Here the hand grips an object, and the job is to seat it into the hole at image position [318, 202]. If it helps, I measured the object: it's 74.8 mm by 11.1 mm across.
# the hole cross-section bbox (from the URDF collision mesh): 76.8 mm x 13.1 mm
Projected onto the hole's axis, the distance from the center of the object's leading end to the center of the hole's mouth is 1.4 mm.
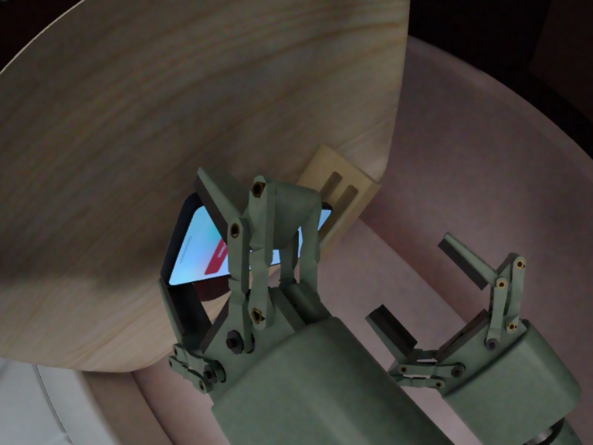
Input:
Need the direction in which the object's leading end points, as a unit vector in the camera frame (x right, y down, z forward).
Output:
[0.57, -0.02, 0.82]
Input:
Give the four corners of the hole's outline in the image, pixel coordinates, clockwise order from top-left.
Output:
(334, 170), (343, 177), (303, 233), (295, 225)
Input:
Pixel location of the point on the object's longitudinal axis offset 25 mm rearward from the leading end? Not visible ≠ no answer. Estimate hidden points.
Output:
(300, 233)
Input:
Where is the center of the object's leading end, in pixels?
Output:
(313, 232)
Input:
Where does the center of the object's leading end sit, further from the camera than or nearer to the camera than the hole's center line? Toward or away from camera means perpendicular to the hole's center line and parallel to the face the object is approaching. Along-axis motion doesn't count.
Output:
further
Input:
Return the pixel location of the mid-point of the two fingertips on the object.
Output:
(183, 222)
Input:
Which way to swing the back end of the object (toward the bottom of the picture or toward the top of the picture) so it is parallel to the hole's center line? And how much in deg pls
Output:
0 deg
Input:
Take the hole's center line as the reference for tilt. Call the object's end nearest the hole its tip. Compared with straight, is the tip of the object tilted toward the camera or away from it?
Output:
The tip is tilted 2° away from the camera.
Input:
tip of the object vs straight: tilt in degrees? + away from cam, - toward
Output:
+2°
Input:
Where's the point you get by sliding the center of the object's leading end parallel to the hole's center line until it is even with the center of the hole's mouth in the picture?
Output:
(314, 232)
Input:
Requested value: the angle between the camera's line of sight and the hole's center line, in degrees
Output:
32 deg
